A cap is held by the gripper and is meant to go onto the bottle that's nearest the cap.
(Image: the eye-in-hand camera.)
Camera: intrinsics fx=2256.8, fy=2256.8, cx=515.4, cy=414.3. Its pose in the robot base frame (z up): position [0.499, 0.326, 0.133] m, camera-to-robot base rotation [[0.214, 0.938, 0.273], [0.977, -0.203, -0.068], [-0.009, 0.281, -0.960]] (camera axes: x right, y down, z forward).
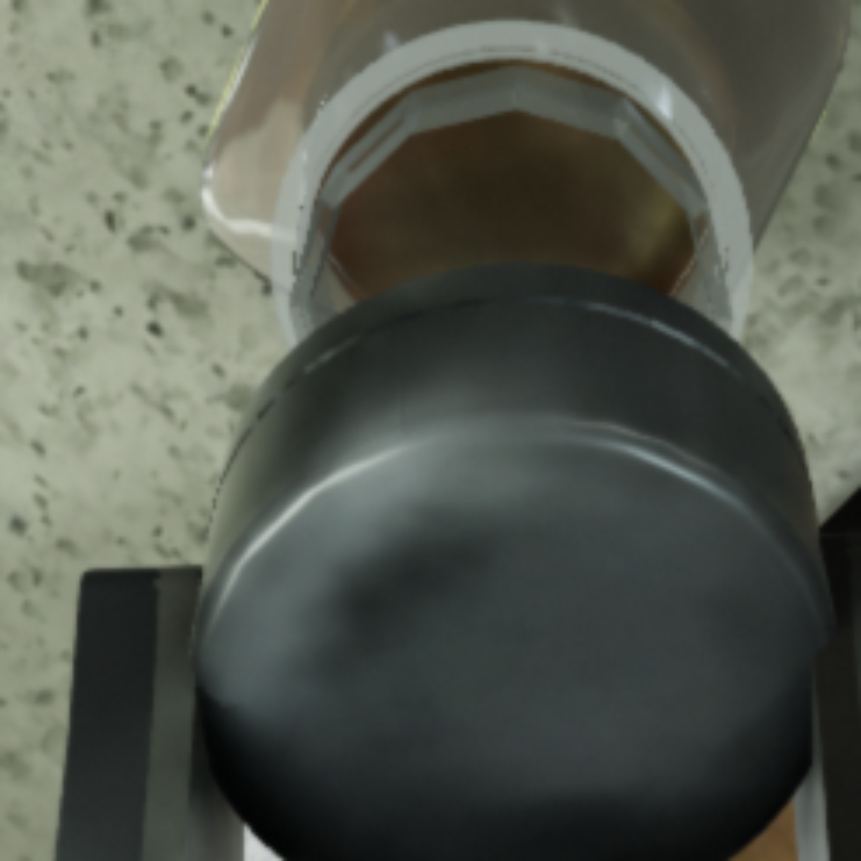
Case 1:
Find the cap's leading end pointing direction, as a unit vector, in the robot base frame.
[-0.25, 0.06, -0.97]

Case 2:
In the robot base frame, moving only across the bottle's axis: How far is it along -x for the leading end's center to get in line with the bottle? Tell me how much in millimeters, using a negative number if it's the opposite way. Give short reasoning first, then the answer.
Move right ≈ -0.6 mm, along [0.25, 0.97, 0.00]
Move to the far side ≈ -7.5 mm, along [0.97, -0.25, 0.00]
x: -0.6 × 0.25 + -7.5 × 0.97 = -7.4 mm
So: 7.4

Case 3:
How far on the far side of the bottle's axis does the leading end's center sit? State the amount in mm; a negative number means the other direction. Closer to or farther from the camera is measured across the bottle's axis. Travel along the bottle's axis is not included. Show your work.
Leading end at (512, 523), bottle at (511, 313)
Gap along the axis ≈ 25.8 mm
Pushed straight on, it lands at (515, 411)
Its miss has a component of 97.3 px to the far side
Scale that way ≈ 12.94 px/mm
Offset = 97.3 / 12.94 = 7.5 mm
So: 7.5

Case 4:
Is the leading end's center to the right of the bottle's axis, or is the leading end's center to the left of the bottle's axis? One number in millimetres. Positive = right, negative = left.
0.6

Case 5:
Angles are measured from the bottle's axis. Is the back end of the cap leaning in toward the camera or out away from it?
away

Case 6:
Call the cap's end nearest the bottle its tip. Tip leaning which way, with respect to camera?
Toward the camera.

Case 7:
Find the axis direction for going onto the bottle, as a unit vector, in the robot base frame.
[0.00, 0.00, -1.00]

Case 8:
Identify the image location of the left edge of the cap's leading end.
(211, 513)

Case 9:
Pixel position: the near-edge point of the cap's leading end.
(523, 255)

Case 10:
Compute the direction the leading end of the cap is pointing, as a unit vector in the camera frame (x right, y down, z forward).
[0.01, -0.52, 0.85]

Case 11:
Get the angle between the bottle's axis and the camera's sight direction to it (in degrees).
14°

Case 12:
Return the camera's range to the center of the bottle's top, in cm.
16.8 cm

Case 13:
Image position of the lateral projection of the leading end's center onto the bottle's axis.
(507, 410)
